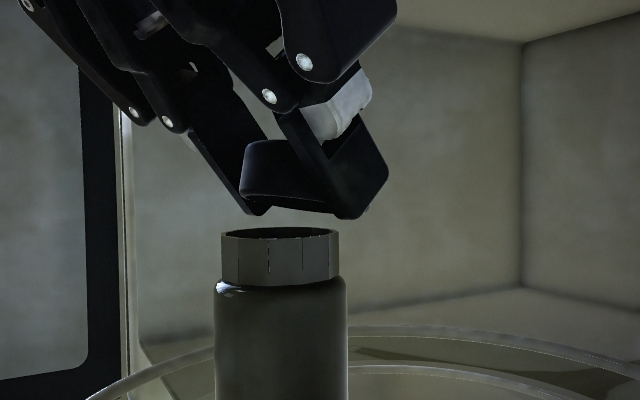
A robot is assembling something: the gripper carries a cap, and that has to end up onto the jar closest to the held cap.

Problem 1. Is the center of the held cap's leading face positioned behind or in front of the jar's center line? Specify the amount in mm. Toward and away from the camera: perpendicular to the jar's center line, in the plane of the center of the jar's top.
Unclear from this view: probably between 4 mm behind and 17 mm behind. A closer look or another angle would help.
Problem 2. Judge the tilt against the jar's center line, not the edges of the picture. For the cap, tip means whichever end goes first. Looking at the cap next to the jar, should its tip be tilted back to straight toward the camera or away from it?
Its tip should be tilted back away from the camera.
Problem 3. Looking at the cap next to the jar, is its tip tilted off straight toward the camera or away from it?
Its tip is tilted off toward the camera.
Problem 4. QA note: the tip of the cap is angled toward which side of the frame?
Left
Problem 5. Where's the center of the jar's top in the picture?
(279,232)
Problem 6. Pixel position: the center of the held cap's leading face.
(303,205)
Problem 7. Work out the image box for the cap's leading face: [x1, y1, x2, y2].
[238, 193, 369, 215]
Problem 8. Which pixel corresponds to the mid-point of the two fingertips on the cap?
(320,198)
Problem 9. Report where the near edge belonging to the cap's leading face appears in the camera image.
(307,198)
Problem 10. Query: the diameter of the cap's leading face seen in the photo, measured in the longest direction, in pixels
132 px
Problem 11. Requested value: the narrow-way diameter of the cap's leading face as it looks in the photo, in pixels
13 px
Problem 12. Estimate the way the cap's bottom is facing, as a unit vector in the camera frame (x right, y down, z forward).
[-0.13, 0.99, -0.11]
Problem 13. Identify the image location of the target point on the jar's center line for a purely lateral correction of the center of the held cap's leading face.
(278,207)
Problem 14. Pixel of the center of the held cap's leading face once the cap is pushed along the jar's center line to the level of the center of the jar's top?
(304,229)
